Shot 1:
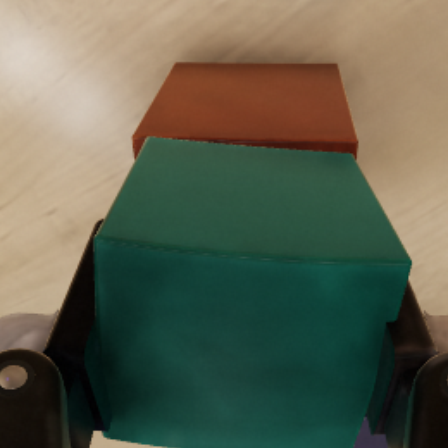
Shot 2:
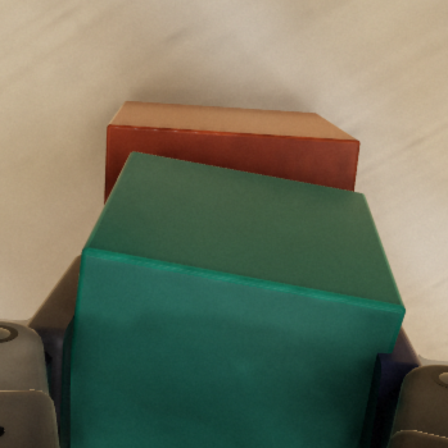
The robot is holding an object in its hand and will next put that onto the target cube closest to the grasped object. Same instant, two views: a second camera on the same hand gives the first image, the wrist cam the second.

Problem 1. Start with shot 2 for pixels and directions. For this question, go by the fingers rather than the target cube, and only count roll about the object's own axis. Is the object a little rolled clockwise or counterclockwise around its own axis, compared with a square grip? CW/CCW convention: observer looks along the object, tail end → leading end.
Clockwise

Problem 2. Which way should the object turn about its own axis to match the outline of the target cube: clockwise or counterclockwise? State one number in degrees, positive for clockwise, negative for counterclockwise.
-6

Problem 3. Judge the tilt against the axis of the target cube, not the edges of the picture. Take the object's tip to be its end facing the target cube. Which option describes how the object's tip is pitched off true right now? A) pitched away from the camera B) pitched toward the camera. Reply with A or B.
B

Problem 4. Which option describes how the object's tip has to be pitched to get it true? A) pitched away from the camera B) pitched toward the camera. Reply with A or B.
A

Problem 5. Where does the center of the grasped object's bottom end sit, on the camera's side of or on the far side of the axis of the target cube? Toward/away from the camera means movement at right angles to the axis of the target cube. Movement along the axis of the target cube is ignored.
Far side

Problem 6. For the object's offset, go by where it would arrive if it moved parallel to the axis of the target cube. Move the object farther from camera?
No

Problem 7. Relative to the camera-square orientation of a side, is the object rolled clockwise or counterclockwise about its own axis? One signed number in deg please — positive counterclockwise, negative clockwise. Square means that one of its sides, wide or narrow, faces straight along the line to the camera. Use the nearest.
-7

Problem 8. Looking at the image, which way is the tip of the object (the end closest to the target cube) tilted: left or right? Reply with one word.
right

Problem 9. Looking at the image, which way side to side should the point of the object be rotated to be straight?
Left
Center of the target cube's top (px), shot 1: (244, 232)
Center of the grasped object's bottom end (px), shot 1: (241, 236)
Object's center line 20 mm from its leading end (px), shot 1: (240, 285)
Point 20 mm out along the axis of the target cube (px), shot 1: (236, 289)
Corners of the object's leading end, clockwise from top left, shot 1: (146, 134), (353, 151), (322, 317), (141, 303)
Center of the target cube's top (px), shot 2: (224, 255)
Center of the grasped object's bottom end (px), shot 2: (226, 275)
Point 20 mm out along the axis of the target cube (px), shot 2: (230, 287)
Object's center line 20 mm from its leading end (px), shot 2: (222, 327)
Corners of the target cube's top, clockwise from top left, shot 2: (105, 123), (362, 139), (332, 375), (96, 361)
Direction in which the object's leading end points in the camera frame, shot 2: [0.09, -0.42, 0.90]
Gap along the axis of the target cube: 5.1 mm
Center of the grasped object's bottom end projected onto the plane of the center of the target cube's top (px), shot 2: (224, 268)
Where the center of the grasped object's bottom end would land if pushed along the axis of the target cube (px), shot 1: (243, 223)

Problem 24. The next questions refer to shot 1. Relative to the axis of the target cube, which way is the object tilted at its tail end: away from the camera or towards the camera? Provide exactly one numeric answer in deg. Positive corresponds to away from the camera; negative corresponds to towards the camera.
-9

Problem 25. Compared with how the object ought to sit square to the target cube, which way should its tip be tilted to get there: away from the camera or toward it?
Toward it
